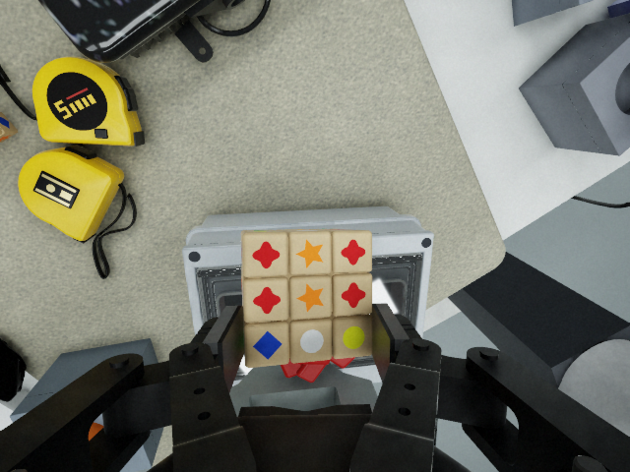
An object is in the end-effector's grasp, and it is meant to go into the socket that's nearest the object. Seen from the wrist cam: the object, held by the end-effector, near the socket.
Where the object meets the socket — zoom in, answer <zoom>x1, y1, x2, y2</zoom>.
<zoom>90, 102, 460, 472</zoom>
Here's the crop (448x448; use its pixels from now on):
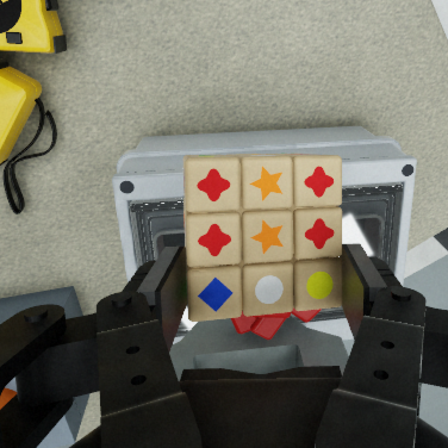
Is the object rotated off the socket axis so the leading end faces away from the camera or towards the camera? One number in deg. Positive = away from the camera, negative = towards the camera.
-18
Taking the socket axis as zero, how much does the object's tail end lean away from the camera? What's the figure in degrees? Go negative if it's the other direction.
18
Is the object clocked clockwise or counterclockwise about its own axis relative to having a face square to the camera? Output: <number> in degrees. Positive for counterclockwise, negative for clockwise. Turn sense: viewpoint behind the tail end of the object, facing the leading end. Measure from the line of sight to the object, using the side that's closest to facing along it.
10
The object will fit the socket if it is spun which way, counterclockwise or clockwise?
clockwise
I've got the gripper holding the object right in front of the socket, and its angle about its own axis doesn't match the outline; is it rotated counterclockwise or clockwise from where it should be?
It's rotated 5° counterclockwise from where it should be.
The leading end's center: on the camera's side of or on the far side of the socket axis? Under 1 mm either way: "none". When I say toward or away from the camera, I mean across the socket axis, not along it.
camera's side
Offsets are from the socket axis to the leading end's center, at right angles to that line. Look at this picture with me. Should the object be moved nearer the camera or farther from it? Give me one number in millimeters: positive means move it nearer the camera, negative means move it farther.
-6.5 mm
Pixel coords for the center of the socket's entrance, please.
[251, 394]
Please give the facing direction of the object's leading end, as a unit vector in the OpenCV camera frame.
[0.01, 1.00, 0.04]
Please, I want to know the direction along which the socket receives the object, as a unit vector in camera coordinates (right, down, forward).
[0.00, 0.94, 0.34]
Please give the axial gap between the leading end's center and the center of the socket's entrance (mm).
62.7 mm
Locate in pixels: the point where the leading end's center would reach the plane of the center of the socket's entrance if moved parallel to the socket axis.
[257, 406]
